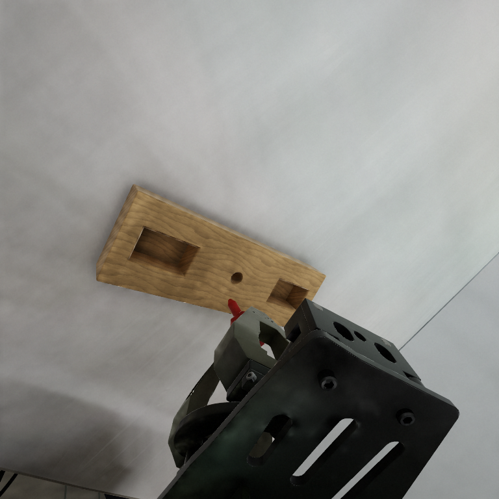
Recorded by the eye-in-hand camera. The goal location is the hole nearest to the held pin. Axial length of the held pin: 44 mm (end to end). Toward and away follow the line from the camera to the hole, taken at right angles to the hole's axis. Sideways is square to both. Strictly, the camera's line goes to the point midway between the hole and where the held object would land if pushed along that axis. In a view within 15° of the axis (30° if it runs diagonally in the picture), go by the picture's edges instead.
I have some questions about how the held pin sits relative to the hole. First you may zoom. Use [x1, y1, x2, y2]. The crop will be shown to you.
[180, 260, 280, 360]
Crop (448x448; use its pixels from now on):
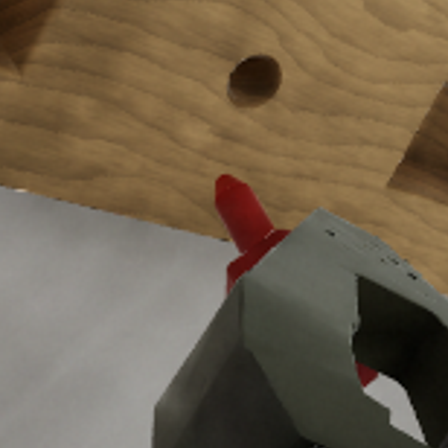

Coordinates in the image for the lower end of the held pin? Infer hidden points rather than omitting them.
(223, 180)

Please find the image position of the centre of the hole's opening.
(254, 81)

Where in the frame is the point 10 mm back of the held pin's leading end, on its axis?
(245, 218)

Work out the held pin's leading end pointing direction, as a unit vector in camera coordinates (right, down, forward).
[-0.42, -0.50, 0.76]

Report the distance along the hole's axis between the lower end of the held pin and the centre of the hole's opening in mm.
13.1 mm

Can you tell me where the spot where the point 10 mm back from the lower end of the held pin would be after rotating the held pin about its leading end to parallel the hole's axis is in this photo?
(247, 211)

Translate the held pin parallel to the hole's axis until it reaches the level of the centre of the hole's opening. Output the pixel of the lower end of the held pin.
(194, 143)

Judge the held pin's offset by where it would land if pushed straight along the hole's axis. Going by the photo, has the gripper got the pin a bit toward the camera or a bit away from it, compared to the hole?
A bit away from the camera, 1.7 mm.

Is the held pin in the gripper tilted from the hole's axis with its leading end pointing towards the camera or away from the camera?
towards

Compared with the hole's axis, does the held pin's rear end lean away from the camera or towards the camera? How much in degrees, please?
6° away

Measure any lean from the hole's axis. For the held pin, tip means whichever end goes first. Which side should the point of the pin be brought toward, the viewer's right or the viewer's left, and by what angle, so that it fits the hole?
The viewer's left, 6°

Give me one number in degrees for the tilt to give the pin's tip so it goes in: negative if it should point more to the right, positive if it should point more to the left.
+6°

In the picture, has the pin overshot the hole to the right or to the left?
It has overshot to the left.

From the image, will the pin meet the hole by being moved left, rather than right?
No
